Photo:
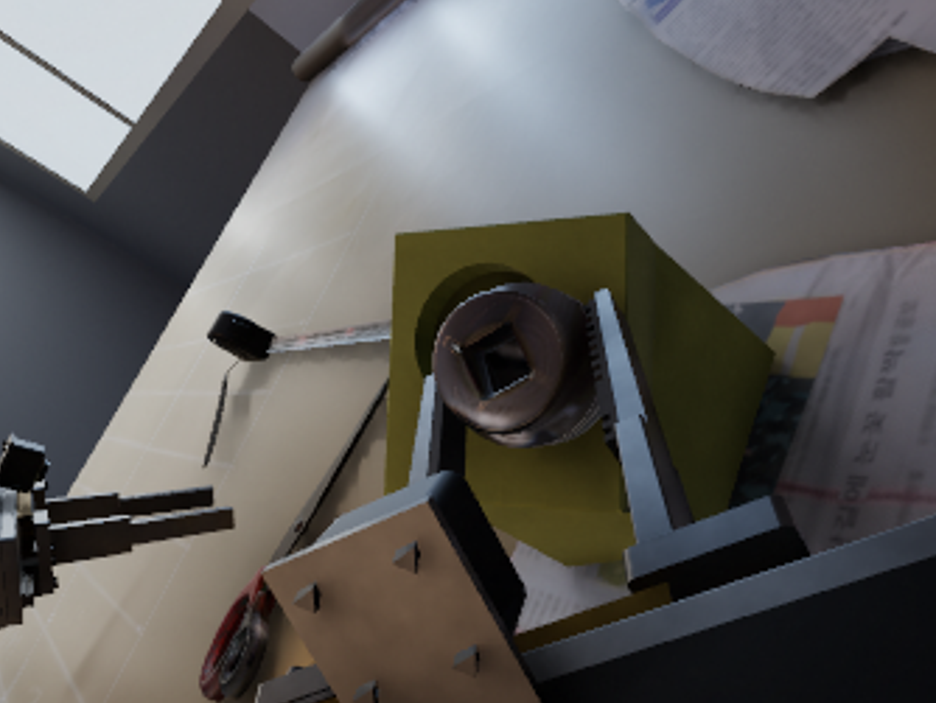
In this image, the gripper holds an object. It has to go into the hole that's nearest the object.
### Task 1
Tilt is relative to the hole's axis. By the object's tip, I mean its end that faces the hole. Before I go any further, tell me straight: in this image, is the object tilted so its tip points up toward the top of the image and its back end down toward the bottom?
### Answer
Yes

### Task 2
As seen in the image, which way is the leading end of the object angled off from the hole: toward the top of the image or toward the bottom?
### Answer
top

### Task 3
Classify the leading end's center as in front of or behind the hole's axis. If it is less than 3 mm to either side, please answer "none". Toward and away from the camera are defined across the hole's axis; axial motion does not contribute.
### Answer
in front

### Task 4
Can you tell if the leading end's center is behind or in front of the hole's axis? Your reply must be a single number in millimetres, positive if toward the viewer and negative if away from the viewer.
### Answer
22.6

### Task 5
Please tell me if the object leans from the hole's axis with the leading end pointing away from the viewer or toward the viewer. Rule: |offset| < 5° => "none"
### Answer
none

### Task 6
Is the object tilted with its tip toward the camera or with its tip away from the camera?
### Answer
It's tilted 3° with its tip away from the camera.
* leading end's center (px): (543, 368)
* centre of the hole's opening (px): (481, 337)
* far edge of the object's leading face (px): (476, 346)
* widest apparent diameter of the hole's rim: 152 px
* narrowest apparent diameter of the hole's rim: 136 px
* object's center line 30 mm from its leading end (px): (507, 363)
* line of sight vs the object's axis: 17°
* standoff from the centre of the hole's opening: 2.5 mm
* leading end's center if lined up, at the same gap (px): (478, 336)
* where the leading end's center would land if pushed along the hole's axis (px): (546, 369)
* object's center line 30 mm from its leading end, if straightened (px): (502, 356)
